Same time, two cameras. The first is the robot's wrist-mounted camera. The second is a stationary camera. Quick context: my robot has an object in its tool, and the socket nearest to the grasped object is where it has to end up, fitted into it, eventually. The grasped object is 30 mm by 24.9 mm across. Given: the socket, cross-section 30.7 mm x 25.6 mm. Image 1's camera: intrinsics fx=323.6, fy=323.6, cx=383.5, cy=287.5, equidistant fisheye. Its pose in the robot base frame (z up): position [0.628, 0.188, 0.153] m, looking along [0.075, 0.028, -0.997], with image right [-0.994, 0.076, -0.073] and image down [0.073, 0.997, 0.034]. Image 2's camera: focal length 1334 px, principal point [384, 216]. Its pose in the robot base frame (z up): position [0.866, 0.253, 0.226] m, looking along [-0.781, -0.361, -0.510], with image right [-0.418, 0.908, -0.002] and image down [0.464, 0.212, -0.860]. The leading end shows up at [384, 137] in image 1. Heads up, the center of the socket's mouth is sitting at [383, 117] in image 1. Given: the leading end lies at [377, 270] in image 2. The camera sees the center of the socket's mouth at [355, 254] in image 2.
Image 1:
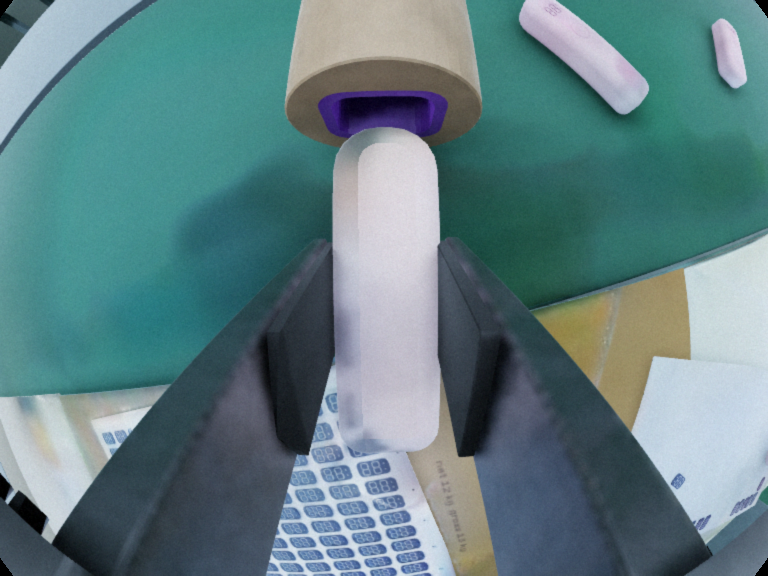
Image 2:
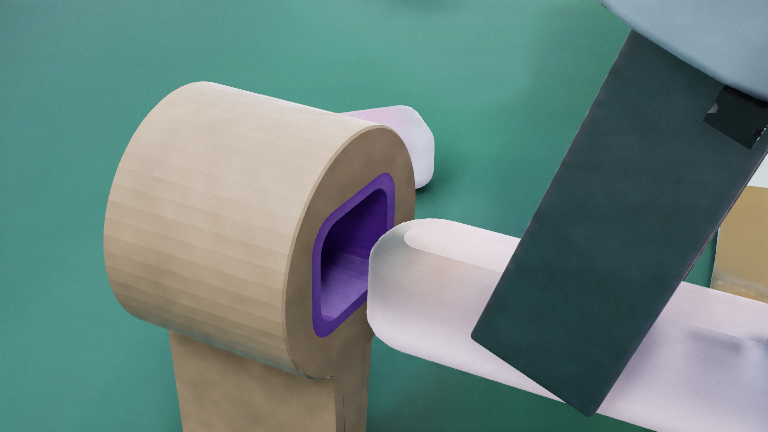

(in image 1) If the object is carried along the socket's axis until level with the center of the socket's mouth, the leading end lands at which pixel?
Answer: [384, 121]
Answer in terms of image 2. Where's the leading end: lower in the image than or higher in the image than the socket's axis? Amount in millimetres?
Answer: 2.2 mm lower
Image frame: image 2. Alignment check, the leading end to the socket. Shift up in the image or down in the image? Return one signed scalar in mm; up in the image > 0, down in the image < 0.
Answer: +2.2
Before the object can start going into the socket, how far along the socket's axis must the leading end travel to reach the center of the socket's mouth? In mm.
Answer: 6.0 mm
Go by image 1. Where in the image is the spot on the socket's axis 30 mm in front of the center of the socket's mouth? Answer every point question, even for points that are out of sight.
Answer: [383, 208]
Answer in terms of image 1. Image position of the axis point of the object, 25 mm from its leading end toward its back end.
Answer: [385, 213]
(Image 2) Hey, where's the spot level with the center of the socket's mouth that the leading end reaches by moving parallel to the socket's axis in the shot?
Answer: [355, 264]
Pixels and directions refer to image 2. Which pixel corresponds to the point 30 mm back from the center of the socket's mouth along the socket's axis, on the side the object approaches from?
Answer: [471, 288]
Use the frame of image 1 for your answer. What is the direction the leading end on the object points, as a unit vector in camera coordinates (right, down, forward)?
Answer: [-0.01, -1.00, -0.03]
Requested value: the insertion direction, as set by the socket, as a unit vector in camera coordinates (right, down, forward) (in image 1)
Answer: [0.00, -1.00, -0.03]
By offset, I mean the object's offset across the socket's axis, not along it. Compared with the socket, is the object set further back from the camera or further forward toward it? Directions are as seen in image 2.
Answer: Further back
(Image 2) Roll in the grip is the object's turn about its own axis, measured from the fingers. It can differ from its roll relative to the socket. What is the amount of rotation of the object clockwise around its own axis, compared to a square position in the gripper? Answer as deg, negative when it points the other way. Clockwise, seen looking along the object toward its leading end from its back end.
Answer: +3.6
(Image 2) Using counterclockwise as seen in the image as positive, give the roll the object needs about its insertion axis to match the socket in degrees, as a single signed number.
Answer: 4.1
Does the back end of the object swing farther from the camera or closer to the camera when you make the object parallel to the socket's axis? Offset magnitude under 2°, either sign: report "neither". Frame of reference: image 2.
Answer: neither
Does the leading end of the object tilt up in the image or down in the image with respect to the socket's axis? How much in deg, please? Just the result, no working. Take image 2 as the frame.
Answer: 0.7° down
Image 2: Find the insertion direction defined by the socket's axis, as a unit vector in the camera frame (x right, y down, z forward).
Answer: [-0.87, -0.25, 0.42]
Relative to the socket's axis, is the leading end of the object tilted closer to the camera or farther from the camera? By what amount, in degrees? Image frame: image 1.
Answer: 0.4° farther
